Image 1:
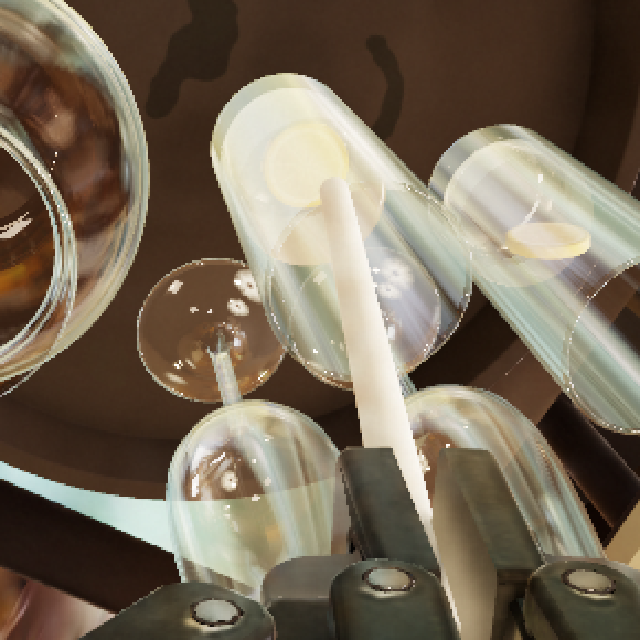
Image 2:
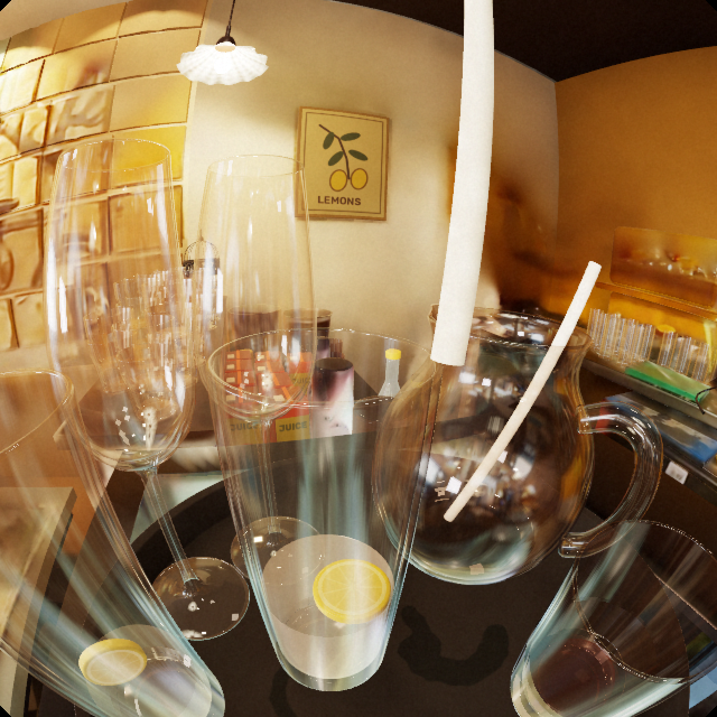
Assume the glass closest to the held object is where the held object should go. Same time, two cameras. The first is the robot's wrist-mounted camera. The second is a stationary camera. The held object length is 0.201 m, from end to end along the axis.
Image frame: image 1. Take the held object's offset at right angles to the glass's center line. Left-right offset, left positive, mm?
12.1 mm

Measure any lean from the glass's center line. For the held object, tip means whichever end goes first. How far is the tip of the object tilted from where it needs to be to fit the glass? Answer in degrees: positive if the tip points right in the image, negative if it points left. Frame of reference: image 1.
+8.3°

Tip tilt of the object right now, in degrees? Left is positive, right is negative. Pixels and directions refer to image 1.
-8.3°

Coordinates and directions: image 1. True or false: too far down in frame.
False

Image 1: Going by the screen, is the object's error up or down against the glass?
The error is up on the screen.

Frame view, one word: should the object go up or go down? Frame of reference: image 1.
down
